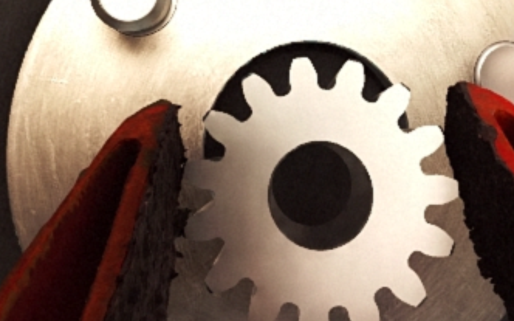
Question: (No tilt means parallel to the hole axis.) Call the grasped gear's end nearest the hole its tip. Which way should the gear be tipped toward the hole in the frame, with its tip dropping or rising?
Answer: rising

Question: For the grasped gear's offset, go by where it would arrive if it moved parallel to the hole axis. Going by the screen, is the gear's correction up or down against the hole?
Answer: The correction is up on the screen.

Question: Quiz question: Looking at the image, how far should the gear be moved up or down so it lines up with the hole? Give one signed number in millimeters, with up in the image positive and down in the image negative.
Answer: +0.7 mm

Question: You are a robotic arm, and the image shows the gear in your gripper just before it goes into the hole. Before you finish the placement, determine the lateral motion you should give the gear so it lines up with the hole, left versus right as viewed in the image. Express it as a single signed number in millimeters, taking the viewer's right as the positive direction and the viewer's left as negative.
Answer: +5.9 mm

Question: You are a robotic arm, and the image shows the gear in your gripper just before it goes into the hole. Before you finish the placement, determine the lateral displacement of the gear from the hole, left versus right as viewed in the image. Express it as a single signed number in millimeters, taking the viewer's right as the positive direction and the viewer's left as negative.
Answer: -5.9 mm

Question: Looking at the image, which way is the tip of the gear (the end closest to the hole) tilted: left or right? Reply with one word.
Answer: right

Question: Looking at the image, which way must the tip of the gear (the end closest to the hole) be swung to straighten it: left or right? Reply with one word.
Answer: left
